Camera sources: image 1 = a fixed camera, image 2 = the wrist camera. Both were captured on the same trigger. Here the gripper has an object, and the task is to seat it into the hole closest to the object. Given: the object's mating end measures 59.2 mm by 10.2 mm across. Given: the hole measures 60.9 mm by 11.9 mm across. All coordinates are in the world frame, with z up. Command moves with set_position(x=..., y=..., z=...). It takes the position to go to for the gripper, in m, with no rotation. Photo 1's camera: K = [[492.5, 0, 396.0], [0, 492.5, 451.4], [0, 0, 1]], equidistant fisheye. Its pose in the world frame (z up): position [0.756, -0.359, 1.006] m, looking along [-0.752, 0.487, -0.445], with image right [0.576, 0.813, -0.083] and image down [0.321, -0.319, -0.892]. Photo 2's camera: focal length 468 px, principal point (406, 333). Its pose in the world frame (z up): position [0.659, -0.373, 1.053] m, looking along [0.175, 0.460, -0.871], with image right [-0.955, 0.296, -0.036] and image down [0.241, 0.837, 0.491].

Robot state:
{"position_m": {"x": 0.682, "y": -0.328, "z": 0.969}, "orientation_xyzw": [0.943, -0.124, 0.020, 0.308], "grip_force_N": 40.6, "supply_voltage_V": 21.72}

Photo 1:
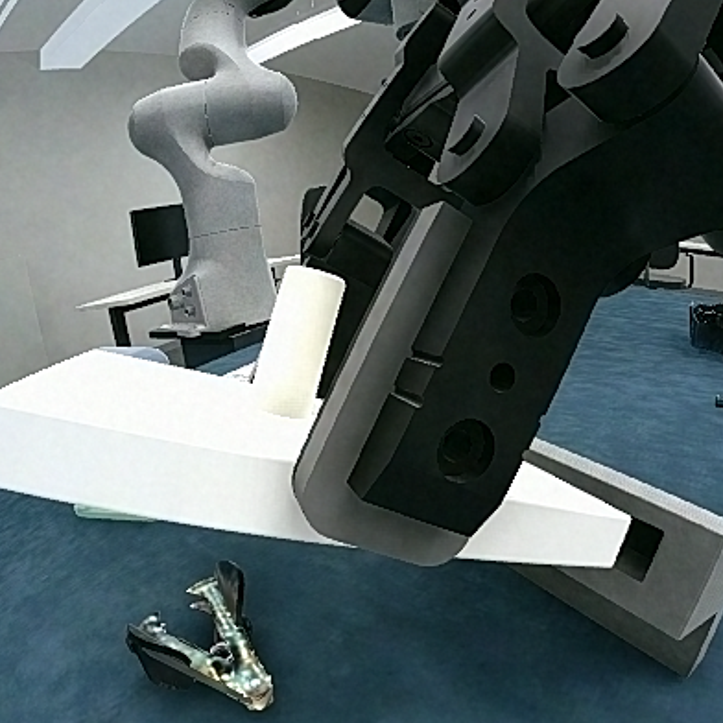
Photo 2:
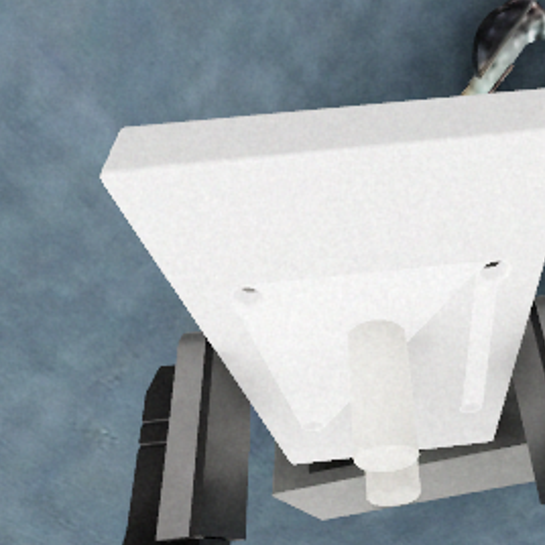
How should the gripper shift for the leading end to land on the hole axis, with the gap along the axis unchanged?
set_position(x=0.682, y=-0.329, z=0.966)
